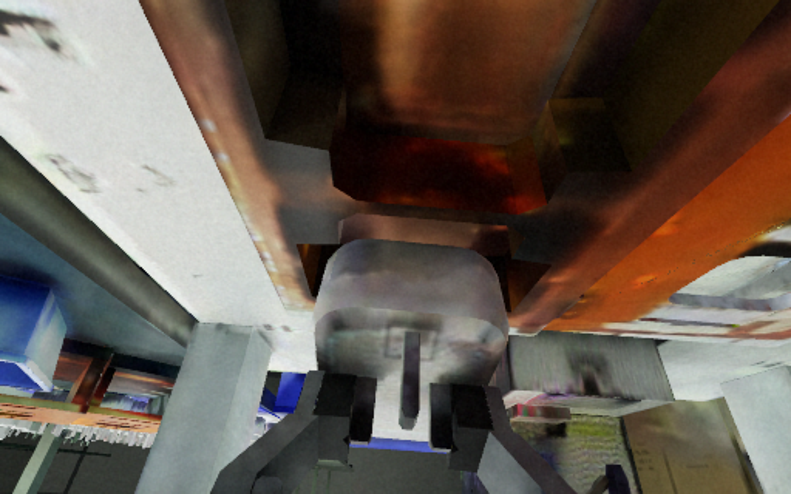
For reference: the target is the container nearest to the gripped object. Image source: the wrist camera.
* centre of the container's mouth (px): (417, 282)
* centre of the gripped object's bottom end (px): (404, 316)
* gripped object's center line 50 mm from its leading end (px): (398, 458)
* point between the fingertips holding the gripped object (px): (401, 389)
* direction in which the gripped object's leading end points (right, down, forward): [0.05, -0.64, 0.76]
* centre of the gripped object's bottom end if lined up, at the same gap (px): (416, 318)
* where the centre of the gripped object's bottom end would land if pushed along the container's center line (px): (405, 280)

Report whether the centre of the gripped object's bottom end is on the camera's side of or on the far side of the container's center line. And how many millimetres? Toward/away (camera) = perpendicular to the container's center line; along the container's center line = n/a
camera's side, 1 mm

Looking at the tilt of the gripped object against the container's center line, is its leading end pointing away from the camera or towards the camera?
away
